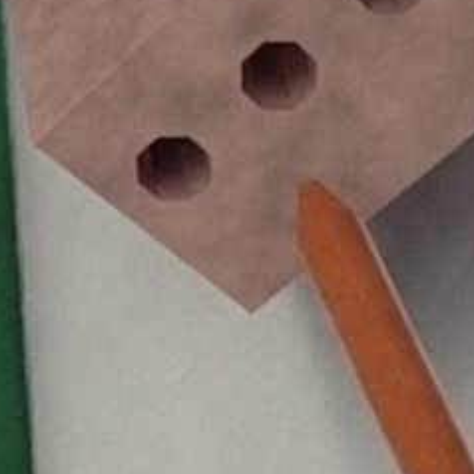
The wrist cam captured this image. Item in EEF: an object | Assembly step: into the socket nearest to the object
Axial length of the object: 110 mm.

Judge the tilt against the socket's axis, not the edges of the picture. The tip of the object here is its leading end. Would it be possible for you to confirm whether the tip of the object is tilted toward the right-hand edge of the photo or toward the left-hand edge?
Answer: It is tilted toward the left-hand edge.
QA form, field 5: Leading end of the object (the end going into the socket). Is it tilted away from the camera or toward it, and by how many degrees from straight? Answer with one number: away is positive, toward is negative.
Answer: -11°
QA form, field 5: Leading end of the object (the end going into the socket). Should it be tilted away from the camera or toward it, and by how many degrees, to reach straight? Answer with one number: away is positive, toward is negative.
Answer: 11°
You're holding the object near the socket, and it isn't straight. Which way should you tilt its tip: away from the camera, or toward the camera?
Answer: away
